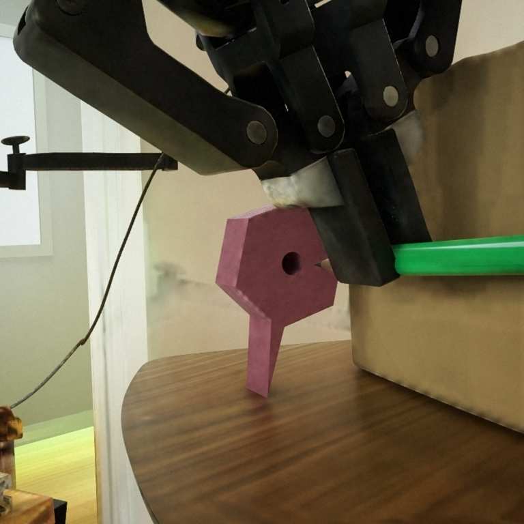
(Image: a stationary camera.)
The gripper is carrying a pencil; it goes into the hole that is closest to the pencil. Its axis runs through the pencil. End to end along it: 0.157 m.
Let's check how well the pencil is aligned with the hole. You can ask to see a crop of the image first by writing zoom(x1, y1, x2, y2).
zoom(240, 210, 340, 310)
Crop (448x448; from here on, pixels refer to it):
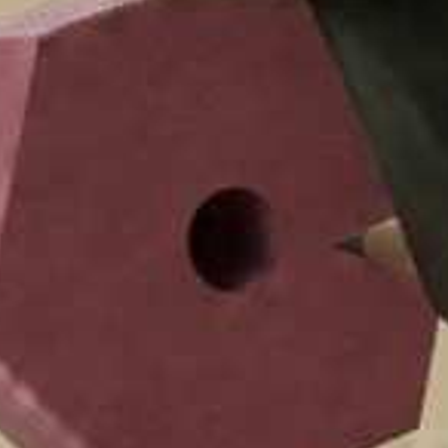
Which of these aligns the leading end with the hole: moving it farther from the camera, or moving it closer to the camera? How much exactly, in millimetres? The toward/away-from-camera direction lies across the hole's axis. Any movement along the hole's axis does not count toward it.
0 mm
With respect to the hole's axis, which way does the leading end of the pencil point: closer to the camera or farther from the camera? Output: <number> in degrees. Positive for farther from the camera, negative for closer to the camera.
2
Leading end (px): [336, 245]
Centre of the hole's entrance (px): [235, 240]
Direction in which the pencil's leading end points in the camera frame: [-0.43, 0.03, 0.90]
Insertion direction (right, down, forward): [-0.45, -0.05, 0.89]
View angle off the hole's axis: 30°
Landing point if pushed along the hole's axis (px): [232, 235]
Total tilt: 4°
